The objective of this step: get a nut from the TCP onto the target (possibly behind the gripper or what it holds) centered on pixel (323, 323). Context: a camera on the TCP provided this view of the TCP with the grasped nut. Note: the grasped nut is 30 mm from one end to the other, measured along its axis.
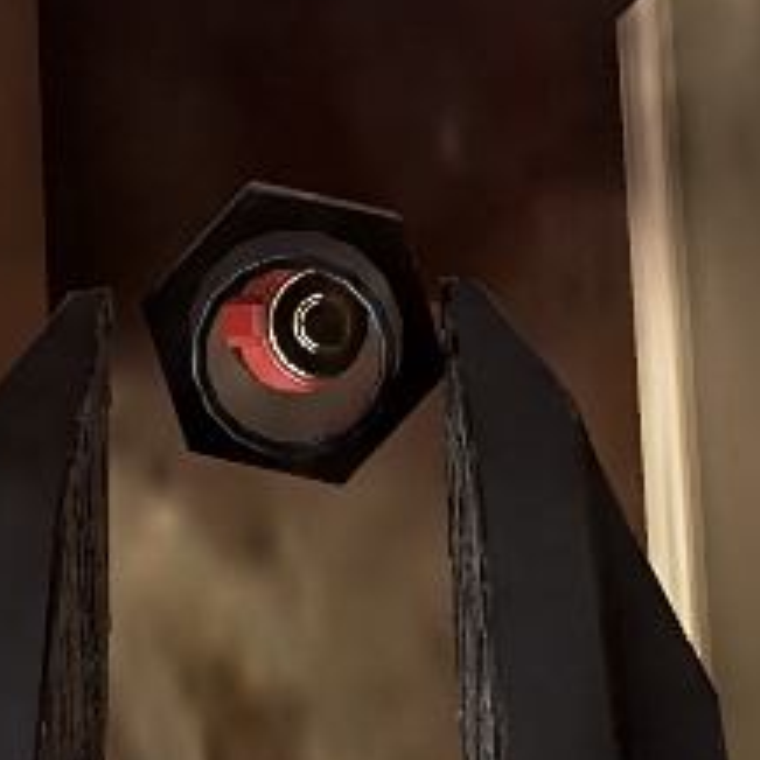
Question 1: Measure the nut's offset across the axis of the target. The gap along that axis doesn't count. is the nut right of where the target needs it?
no

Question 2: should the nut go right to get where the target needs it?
yes

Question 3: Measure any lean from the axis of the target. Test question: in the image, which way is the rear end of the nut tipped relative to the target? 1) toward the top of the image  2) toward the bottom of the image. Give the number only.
2

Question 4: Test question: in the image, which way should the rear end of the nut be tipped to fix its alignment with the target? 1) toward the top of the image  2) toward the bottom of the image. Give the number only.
1

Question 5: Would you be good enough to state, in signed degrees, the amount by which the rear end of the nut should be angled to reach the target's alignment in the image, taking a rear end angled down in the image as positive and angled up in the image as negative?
-5°

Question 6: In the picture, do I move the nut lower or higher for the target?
Move it lower in the picture.

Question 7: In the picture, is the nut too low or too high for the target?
It's too high in the picture.
